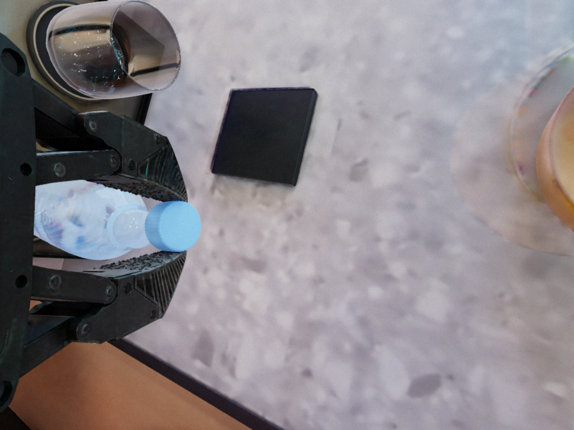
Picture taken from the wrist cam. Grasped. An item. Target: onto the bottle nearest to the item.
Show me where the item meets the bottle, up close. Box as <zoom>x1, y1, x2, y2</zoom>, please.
<zoom>100, 160, 200, 260</zoom>
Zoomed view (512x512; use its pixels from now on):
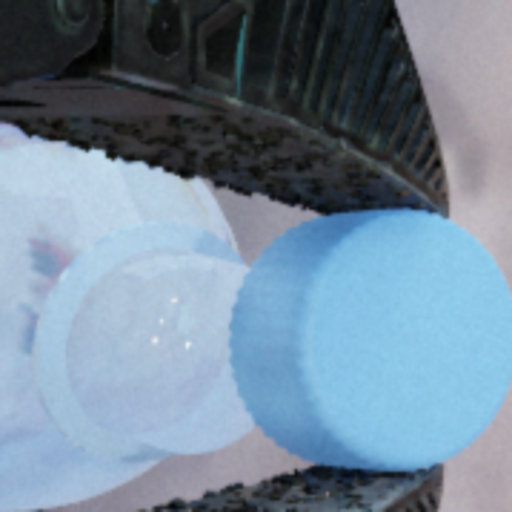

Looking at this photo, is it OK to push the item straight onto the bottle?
Not yet. Tilt the item's rear end 8.7° toward the bottom of the picture and 8.9° to the far side, pivoting on its leading end. Move the item 7 mm toward the bottom of the picture and 2 mm to the far side. Then slide it straight on.

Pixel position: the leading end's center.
[346, 339]

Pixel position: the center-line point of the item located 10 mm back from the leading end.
[398, 339]

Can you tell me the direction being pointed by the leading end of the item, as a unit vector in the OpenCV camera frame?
[-0.82, 0.02, 0.57]

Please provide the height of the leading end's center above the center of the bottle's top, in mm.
26 mm

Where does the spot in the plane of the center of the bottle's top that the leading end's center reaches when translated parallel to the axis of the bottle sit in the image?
[211, 303]
